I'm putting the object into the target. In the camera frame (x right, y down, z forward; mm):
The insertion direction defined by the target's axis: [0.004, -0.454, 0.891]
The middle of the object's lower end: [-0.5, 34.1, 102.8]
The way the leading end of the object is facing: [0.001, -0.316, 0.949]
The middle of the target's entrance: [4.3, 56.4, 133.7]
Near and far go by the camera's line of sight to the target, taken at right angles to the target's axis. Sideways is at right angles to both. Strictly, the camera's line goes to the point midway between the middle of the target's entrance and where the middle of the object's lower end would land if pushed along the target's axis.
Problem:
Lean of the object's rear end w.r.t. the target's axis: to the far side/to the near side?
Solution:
near side
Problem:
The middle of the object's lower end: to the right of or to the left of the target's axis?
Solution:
left
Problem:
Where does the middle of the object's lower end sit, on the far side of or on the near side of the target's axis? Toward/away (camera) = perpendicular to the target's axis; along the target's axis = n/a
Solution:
near side
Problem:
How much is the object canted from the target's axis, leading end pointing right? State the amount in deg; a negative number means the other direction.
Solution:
0
